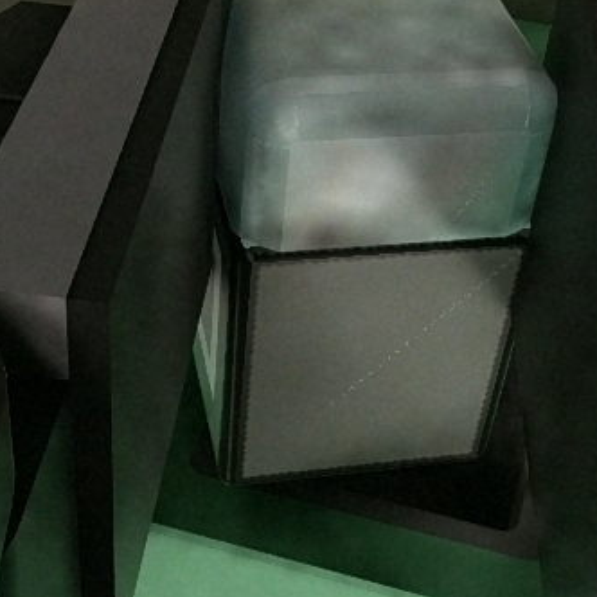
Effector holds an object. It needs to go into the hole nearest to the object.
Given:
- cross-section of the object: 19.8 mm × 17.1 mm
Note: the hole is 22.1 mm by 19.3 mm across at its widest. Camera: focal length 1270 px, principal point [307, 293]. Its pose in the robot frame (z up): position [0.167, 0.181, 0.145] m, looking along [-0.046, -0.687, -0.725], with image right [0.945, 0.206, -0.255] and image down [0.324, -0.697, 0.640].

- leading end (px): [330, 395]
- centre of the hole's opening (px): [396, 403]
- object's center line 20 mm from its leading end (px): [360, 184]
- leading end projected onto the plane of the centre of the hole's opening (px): [328, 411]

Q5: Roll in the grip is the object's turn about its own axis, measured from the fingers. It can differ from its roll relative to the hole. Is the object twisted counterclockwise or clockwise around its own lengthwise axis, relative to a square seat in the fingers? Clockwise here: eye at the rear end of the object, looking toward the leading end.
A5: counterclockwise

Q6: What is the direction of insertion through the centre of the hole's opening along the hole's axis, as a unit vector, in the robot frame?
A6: [0.15, -0.99, 0.00]

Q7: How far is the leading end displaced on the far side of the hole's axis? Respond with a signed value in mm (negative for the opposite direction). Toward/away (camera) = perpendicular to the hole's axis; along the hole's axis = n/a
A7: -1.9

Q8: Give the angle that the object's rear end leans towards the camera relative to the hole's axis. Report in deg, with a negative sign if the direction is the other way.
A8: -1

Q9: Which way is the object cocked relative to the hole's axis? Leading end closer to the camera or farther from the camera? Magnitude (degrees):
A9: 1° closer

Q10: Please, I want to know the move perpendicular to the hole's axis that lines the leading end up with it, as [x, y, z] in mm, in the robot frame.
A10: [4.8, 0.7, -2.5]

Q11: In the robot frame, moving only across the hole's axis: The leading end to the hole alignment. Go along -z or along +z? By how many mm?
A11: 2.5 mm -z

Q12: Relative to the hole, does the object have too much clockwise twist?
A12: No.

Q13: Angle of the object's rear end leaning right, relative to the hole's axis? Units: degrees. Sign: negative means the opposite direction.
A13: 1

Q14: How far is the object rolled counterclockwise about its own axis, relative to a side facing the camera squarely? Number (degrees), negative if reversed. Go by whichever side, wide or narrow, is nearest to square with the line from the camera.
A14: 19

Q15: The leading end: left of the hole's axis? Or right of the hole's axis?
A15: left

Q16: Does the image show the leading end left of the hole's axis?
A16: yes
